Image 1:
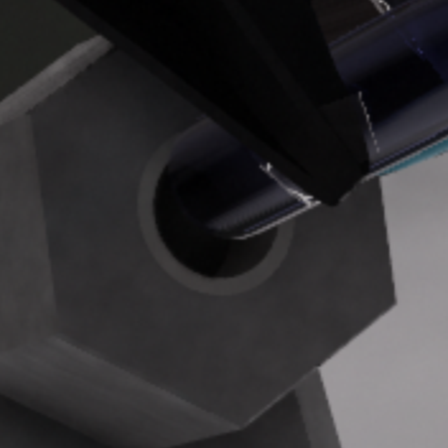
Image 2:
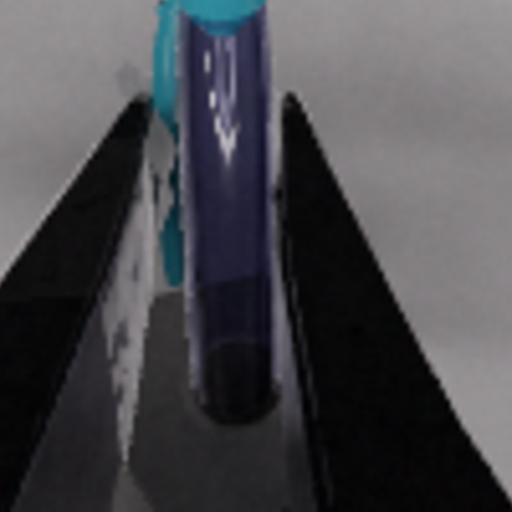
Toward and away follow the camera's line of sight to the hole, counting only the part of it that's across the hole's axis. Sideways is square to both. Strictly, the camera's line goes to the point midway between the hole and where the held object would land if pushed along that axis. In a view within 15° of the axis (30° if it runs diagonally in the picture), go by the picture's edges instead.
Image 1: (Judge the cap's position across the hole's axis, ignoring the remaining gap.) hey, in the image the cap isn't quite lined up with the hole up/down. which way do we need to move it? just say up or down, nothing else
down
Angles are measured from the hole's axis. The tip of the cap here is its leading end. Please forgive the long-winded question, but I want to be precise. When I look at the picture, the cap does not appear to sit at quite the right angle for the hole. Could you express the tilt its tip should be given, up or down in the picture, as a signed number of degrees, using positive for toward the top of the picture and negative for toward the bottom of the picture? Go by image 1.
+3°
